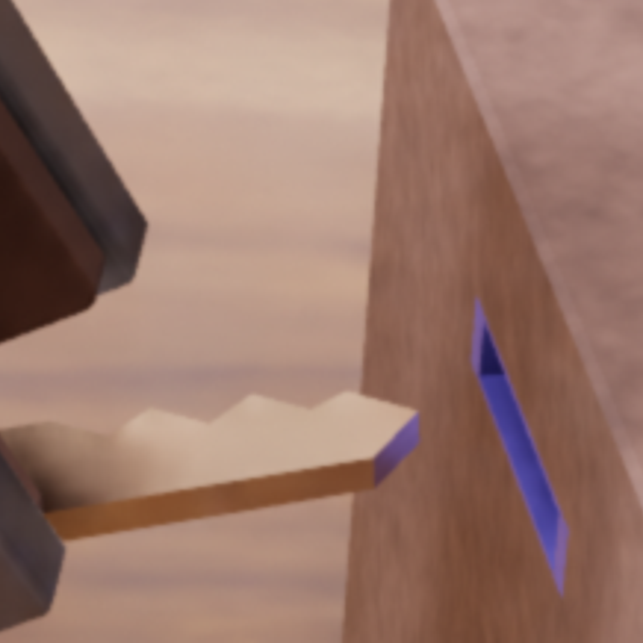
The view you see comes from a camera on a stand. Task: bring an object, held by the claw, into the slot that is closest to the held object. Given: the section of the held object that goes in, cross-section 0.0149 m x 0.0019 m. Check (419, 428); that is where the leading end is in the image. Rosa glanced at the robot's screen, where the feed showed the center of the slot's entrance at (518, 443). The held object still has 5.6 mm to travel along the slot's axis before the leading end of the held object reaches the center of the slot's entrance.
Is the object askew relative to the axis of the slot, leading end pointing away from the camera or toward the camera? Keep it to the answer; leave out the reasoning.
toward
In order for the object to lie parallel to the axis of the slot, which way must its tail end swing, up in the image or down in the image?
up
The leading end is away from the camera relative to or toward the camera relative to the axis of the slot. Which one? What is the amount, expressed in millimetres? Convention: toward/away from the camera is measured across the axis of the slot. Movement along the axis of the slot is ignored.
toward, 3.4 mm
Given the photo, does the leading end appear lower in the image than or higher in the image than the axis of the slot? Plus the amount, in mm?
higher, 1.0 mm
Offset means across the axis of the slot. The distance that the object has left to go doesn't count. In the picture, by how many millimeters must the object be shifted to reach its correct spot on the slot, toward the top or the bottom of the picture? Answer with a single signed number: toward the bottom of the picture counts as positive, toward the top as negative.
+1.0 mm
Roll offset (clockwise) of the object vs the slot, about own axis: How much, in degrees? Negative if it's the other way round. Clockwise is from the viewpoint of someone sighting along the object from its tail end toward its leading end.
1
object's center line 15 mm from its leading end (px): (117, 475)
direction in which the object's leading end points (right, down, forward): [0.98, -0.13, 0.12]
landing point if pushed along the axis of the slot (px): (532, 421)
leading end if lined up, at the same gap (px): (406, 450)
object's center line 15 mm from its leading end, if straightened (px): (116, 448)
